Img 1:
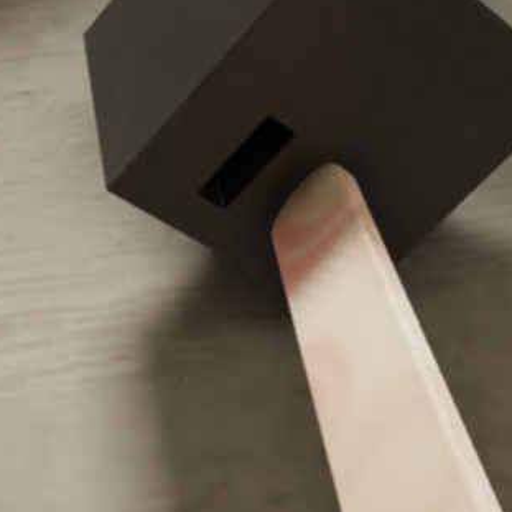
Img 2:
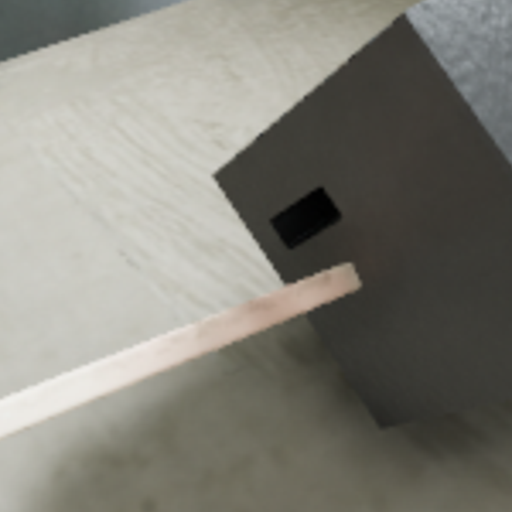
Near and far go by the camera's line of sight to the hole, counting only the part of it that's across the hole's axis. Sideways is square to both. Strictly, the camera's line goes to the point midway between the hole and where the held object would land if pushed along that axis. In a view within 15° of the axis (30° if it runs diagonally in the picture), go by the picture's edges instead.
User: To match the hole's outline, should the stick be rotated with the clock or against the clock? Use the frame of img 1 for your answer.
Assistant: against

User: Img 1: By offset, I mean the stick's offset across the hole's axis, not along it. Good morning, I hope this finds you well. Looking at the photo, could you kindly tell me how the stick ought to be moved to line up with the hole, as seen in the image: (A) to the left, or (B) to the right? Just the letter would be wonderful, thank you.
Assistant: A

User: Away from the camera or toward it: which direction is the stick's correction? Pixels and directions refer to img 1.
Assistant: Toward the camera.

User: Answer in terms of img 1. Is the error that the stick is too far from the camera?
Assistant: Yes

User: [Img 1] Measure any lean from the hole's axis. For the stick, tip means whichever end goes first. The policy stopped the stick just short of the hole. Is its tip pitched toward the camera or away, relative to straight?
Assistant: Its tip is pitched away from the camera.

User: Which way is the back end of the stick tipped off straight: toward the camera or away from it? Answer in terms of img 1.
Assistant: The back end is tipped toward the camera.

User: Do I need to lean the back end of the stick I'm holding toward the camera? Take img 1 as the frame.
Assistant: No.
